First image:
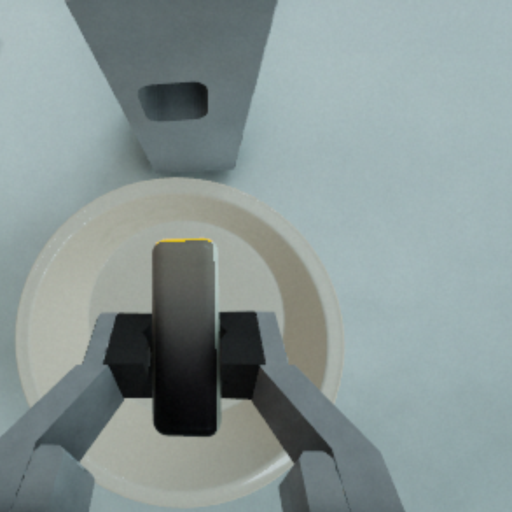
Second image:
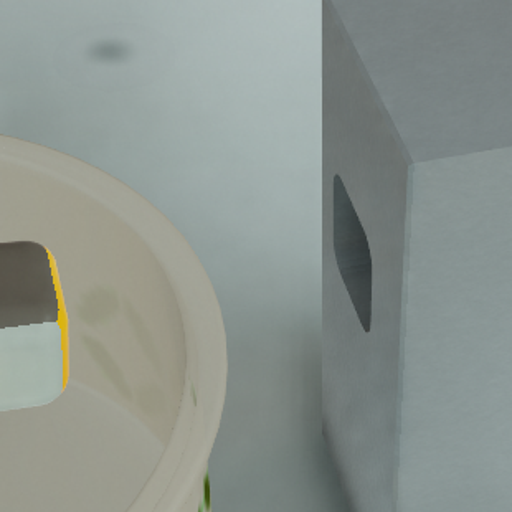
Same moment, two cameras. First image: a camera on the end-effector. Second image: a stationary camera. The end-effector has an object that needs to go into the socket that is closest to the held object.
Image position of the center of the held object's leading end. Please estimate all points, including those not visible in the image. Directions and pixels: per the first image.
(185, 242)

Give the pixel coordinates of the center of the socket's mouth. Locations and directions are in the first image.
(174, 104)

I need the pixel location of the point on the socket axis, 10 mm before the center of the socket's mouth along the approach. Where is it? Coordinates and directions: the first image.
(175, 139)

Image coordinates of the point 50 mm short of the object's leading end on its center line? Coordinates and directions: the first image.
(188, 420)

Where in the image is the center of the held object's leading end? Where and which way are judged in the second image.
(62, 318)

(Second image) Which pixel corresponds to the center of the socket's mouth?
(351, 253)

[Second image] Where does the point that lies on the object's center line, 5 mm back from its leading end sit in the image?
(22, 323)

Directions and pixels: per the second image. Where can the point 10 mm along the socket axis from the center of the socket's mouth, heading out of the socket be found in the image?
(282, 266)

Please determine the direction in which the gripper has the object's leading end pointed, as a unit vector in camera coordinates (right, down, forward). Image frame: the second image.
[0.91, -0.09, 0.40]

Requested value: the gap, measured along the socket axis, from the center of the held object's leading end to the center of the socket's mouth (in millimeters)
40 mm

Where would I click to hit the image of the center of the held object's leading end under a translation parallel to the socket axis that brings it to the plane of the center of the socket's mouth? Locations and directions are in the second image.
(356, 261)

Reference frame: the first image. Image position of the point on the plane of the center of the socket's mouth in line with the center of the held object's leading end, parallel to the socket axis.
(183, 101)

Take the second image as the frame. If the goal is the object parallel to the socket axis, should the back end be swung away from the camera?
Yes

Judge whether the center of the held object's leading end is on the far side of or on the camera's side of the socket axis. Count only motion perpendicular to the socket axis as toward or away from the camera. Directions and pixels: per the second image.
Camera's side

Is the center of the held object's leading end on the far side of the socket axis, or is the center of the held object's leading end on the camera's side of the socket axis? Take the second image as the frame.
Camera's side

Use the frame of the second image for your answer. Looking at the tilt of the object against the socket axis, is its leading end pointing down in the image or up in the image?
Down

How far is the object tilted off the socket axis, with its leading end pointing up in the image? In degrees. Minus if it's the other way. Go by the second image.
-4
